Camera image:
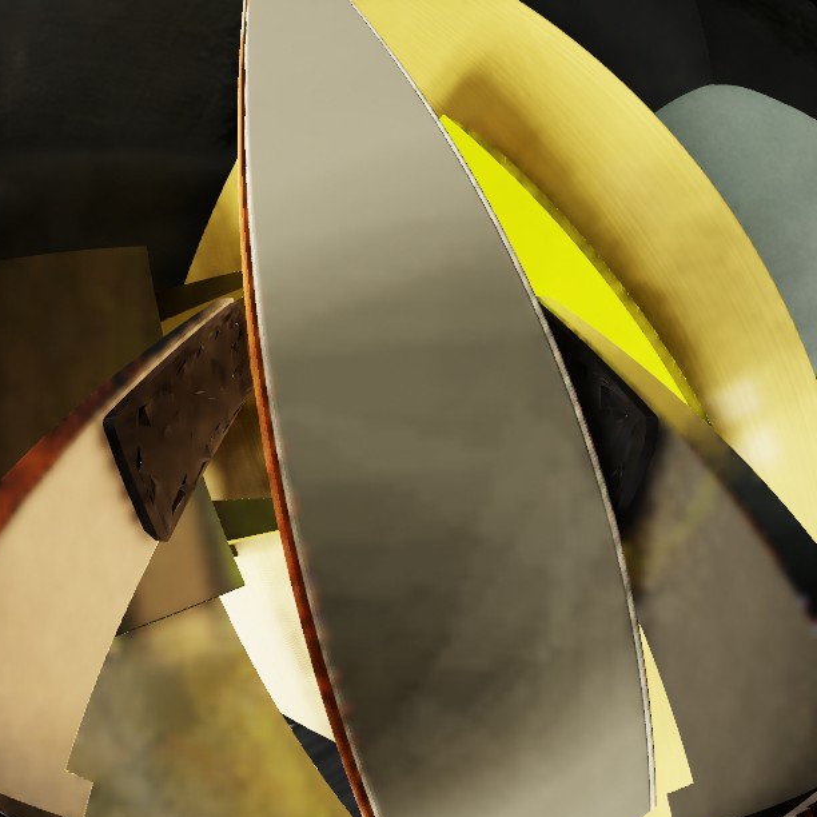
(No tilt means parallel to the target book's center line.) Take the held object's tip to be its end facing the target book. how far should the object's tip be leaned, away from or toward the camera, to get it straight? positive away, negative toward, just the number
+26°
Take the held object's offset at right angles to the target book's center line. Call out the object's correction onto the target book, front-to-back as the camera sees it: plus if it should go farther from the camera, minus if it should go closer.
+10.4 mm
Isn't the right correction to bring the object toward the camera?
No
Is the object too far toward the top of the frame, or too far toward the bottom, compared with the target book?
Too far toward the top
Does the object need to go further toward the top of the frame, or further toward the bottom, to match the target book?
Further toward the bottom
